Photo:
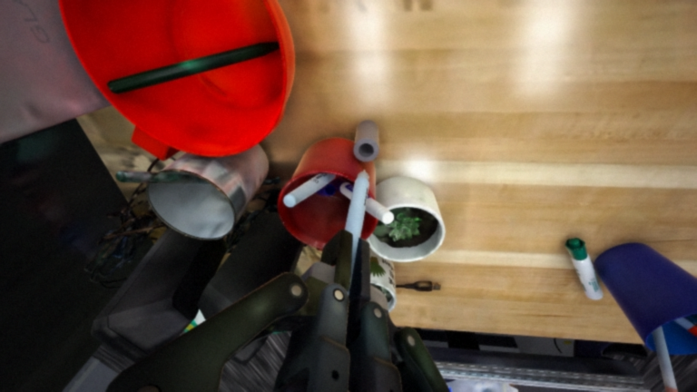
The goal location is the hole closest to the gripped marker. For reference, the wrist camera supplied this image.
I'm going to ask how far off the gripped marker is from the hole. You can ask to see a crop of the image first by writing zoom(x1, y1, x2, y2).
zoom(320, 110, 420, 210)
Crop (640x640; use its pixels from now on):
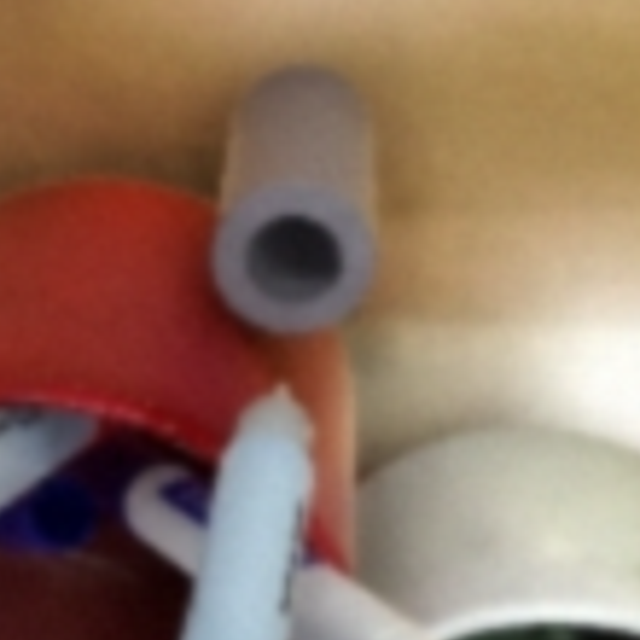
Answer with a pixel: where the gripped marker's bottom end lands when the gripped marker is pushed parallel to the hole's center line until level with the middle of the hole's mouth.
(291, 261)
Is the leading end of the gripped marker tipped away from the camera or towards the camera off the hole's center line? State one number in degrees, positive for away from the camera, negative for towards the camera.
-9
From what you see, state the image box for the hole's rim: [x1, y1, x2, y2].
[245, 215, 341, 304]
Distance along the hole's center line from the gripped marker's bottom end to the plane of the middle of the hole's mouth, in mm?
35 mm
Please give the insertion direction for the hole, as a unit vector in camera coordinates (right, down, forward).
[0.08, -0.57, 0.82]
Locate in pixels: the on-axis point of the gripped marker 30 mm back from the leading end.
(249, 563)
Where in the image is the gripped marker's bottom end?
(282, 387)
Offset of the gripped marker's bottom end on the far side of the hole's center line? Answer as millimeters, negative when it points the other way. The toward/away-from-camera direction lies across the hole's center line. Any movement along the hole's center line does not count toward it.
0
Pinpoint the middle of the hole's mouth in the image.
(293, 260)
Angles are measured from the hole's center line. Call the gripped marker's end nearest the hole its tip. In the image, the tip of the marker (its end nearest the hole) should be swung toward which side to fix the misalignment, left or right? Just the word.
left
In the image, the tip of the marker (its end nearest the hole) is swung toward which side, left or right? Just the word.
right
